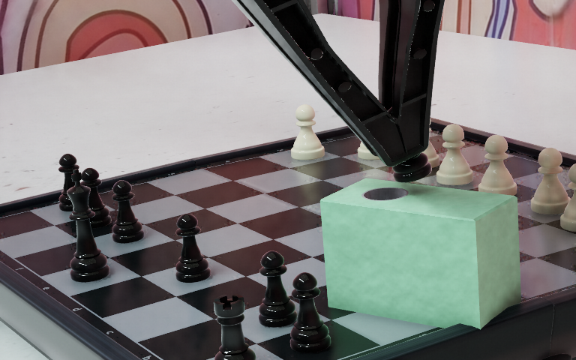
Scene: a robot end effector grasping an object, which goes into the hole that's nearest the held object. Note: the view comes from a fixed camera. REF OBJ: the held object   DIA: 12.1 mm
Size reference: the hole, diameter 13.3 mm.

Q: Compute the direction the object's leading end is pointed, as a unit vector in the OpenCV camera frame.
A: [0.28, 0.90, 0.32]
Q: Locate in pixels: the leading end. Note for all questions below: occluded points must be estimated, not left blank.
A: [413, 175]
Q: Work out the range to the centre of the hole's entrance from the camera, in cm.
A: 44.2 cm
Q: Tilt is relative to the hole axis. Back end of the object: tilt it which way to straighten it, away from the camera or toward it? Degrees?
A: Away from the camera, 4.5°
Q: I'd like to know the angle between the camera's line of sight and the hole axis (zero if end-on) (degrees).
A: 73.6 degrees
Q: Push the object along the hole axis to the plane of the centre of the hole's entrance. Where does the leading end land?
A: [414, 192]
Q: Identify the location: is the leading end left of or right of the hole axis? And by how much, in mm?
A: Right, 9.2 mm
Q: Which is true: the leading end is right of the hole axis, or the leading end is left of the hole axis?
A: Right
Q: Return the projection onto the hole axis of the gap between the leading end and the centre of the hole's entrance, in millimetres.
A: 5.6 mm
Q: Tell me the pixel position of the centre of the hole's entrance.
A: [385, 194]
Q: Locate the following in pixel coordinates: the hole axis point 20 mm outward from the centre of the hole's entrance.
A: [381, 132]
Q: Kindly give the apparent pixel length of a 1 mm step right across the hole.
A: 3.2
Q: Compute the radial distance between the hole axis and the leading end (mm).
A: 9.2 mm
